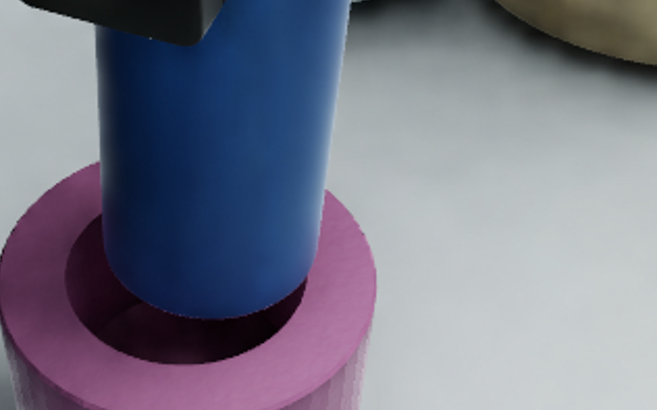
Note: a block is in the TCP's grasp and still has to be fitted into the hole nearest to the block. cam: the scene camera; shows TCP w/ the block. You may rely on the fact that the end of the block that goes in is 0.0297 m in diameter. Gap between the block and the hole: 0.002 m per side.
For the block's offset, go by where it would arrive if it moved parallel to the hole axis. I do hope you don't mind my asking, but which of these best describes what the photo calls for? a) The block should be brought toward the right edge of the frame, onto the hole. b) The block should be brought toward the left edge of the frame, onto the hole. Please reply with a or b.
b
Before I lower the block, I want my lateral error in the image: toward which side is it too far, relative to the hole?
The right.
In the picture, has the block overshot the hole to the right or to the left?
It has overshot to the right.
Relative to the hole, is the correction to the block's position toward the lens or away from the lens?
Toward the lens
